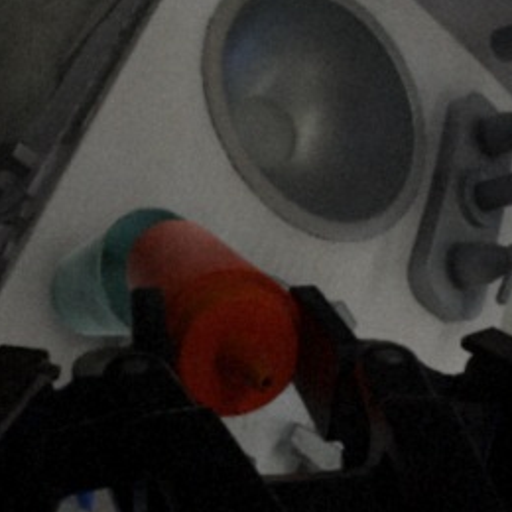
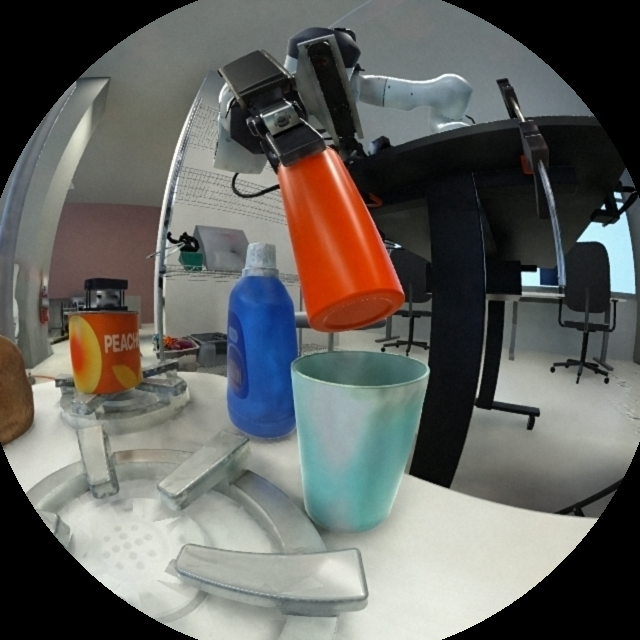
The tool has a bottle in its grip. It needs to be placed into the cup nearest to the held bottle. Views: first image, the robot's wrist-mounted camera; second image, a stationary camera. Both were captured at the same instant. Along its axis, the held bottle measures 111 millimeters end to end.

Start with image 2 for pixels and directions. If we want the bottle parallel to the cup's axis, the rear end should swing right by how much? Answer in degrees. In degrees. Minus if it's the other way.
17
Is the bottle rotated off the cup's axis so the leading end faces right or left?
Right
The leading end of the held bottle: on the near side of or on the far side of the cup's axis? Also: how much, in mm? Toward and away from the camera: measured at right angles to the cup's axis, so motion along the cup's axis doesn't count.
Far side, 2 mm
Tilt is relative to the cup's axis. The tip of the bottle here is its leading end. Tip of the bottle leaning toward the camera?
Yes
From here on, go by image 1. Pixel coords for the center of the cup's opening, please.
(158, 271)
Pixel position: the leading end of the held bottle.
(175, 269)
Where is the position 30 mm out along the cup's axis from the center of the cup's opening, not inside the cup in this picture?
(199, 258)
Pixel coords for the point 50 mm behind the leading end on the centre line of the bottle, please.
(203, 307)
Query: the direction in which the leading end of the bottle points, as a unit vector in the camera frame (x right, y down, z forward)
[-0.06, -0.19, 0.98]
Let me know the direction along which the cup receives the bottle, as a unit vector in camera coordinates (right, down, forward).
[-0.38, 0.15, 0.91]
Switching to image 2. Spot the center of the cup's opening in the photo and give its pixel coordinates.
(360, 363)
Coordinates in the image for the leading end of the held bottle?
(358, 315)
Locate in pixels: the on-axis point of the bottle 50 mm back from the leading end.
(325, 212)
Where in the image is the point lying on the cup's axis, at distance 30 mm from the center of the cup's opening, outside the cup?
(363, 274)
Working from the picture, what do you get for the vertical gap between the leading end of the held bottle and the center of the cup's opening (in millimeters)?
16 mm
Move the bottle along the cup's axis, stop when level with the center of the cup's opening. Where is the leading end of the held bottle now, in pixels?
(356, 362)
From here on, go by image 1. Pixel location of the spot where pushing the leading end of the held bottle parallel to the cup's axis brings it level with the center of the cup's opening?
(154, 275)
